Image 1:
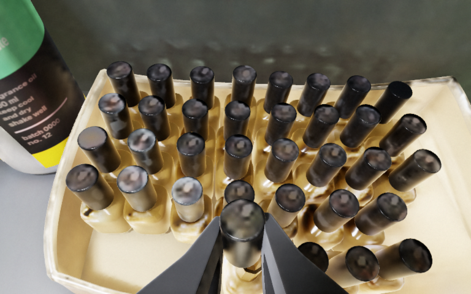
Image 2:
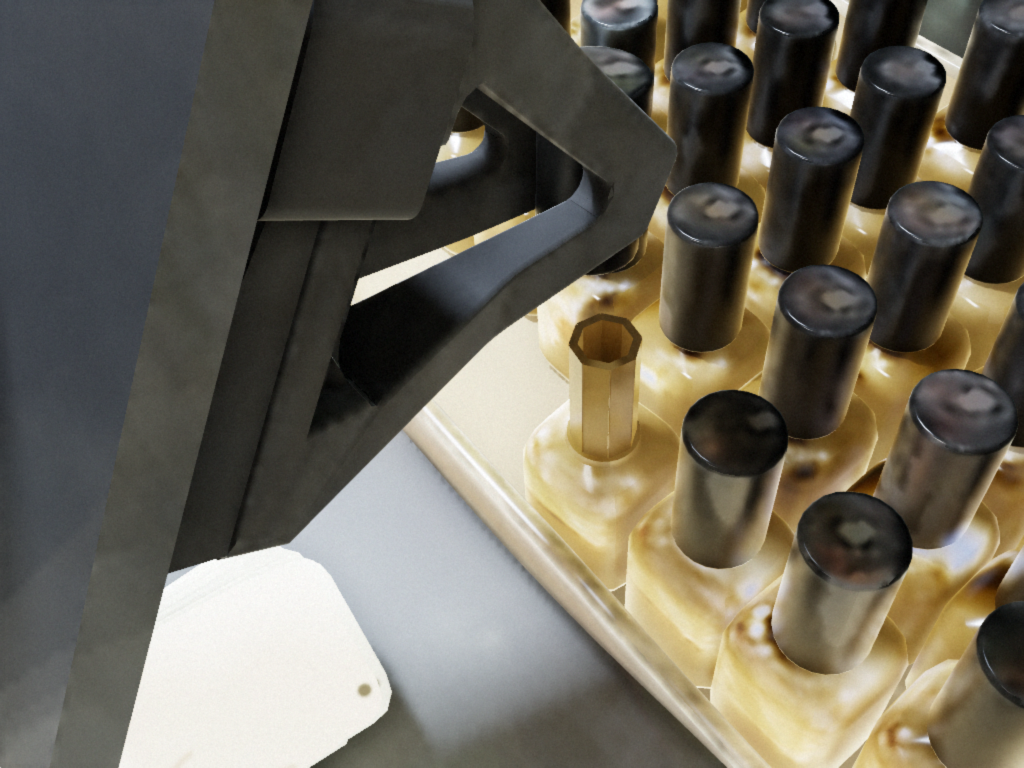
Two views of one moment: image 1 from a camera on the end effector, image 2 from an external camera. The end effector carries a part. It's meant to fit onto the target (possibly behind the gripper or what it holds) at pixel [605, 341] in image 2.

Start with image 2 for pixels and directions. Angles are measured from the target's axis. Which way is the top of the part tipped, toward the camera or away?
away

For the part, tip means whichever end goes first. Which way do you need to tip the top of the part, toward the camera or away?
toward

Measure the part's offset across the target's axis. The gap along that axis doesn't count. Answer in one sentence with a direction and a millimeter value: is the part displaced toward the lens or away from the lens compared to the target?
It is displaced 5.4 mm away from the lens.

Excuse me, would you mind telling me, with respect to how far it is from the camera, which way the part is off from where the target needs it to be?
Too far from the camera

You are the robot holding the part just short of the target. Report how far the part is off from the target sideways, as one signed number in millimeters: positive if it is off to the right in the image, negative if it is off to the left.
-3.1 mm

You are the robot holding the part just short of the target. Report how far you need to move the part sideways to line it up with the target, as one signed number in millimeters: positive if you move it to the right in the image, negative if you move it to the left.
+3.1 mm

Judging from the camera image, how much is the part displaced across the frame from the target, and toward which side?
3.1 mm toward the left

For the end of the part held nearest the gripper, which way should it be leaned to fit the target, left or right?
left

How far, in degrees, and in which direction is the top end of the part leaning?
2° to the right
